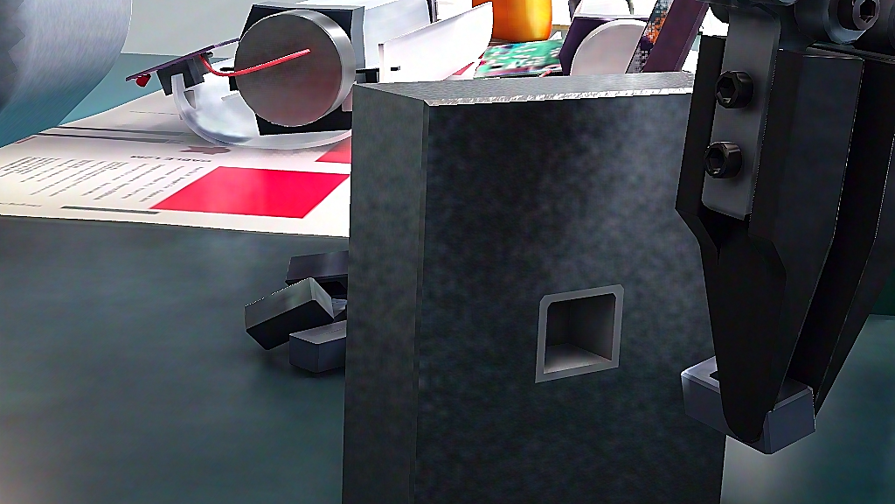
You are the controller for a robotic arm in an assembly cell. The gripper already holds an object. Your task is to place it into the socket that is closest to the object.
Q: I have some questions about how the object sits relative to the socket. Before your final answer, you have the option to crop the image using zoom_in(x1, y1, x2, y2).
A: zoom_in(490, 124, 870, 504)
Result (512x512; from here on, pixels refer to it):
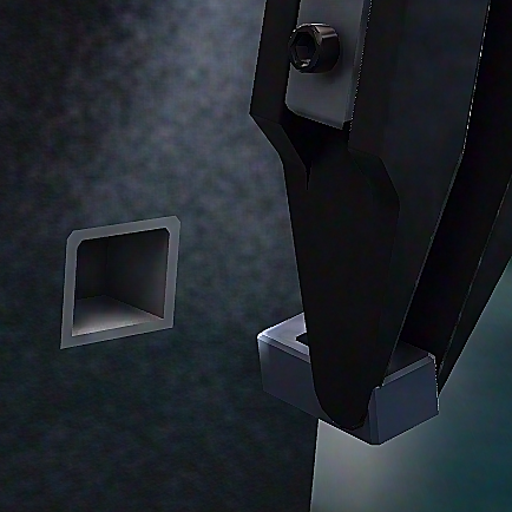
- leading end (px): (289, 345)
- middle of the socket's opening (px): (121, 280)
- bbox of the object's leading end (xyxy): [253, 302, 324, 389]
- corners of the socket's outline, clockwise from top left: (77, 241), (170, 226), (163, 319), (71, 336)
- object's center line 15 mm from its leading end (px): (378, 386)
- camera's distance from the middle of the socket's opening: 24.2 cm
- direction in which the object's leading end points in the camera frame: [-0.52, -0.24, 0.82]
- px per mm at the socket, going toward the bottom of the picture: 8.0
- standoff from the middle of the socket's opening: 19.7 mm
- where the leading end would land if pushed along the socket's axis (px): (180, 302)
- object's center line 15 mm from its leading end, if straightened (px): (383, 382)
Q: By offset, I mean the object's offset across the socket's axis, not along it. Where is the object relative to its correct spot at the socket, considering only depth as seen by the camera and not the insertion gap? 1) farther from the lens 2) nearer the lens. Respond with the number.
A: 1
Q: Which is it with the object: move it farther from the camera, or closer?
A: Move it closer to the camera, 11.0 mm.
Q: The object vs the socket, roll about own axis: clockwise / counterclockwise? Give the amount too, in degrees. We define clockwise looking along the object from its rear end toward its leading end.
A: counterclockwise, 14°
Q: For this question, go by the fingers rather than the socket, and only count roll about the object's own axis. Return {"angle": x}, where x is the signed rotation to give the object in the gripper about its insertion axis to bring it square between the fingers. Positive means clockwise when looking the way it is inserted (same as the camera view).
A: {"angle": 17}
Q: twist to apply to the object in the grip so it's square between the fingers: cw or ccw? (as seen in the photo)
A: cw
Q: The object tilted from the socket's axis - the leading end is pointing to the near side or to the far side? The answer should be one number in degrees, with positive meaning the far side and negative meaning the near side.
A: 2
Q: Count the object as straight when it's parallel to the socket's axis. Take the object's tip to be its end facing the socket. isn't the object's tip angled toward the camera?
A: no
